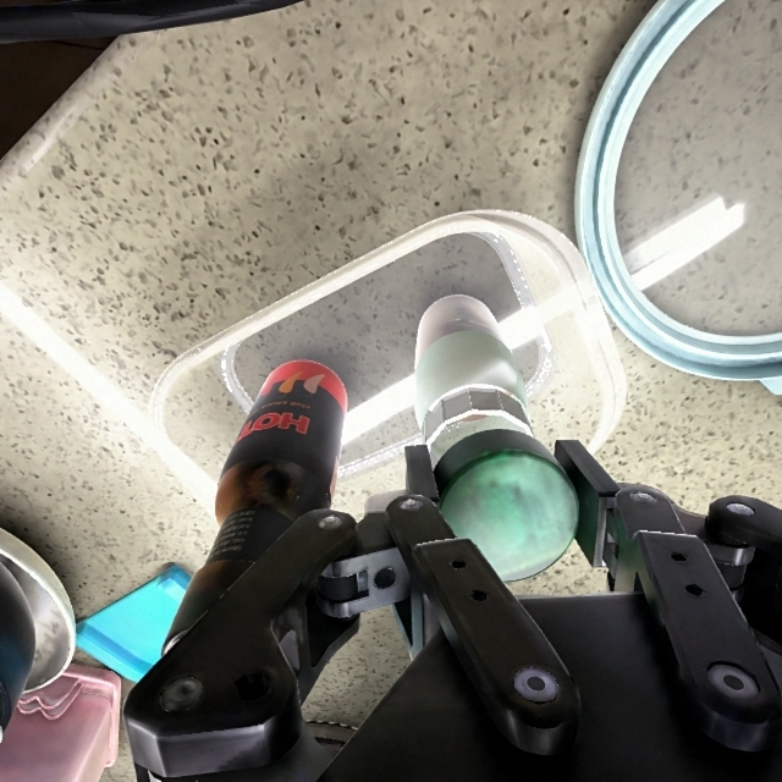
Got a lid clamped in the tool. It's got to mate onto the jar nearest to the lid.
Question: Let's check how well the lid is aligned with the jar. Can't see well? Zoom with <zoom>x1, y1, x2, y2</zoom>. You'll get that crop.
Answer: <zoom>360, 360, 620, 620</zoom>
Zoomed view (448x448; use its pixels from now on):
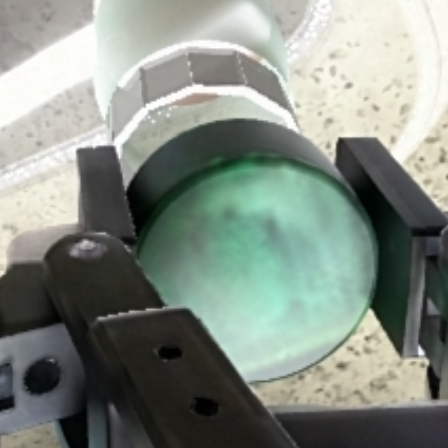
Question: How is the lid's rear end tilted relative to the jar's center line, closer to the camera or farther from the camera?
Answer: Closer
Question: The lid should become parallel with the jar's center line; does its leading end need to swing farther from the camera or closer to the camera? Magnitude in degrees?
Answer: Closer, 11°
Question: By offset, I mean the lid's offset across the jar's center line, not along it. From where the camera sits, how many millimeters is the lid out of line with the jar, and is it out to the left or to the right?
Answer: 2.2 mm, to the right
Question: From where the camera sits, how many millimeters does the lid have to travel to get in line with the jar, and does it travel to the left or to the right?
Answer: 2.2 mm, to the left
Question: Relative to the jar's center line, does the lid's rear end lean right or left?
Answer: Right
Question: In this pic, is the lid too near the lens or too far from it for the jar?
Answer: Too far
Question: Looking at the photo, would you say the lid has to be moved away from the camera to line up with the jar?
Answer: No
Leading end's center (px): (232, 227)
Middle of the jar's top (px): (207, 169)
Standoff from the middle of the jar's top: 8.2 mm
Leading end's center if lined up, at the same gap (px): (213, 197)
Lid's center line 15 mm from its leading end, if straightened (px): (245, 287)
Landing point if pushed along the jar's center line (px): (226, 198)
